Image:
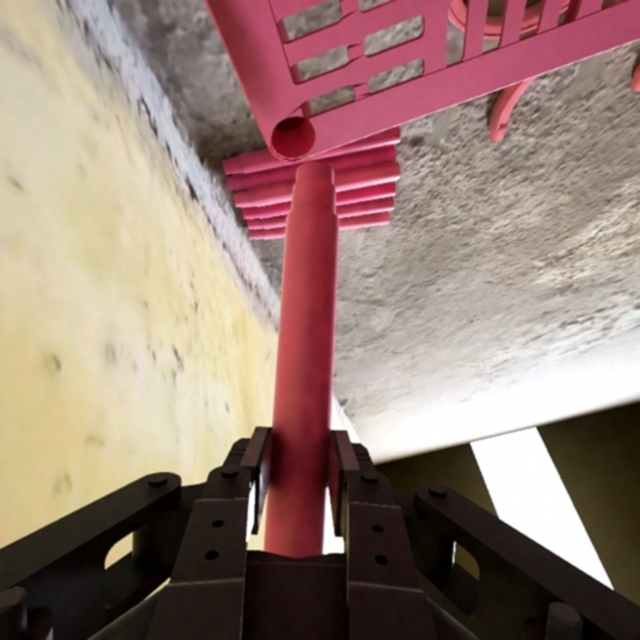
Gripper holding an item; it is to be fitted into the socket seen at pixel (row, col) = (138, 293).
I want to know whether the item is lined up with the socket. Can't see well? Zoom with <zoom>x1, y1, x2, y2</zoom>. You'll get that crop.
<zoom>160, 30, 400, 270</zoom>
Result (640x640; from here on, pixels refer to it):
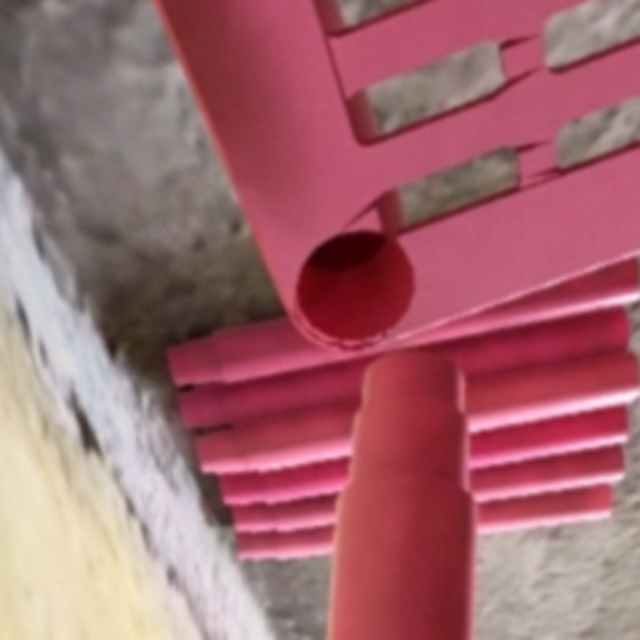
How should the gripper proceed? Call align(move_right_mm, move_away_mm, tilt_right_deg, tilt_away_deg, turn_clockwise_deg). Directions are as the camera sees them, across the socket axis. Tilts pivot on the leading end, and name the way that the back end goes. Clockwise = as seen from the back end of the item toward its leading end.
align(-5.7, -10.5, 17, -16, 0)
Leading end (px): (414, 381)
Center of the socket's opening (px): (356, 288)
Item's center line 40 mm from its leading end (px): (403, 590)
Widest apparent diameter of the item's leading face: 100 px
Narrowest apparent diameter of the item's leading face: 59 px
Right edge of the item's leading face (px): (464, 379)
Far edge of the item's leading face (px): (425, 409)
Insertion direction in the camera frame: [-0.19, -0.85, 0.48]
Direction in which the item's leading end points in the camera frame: [0.05, -0.98, 0.20]
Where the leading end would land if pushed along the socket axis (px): (399, 329)
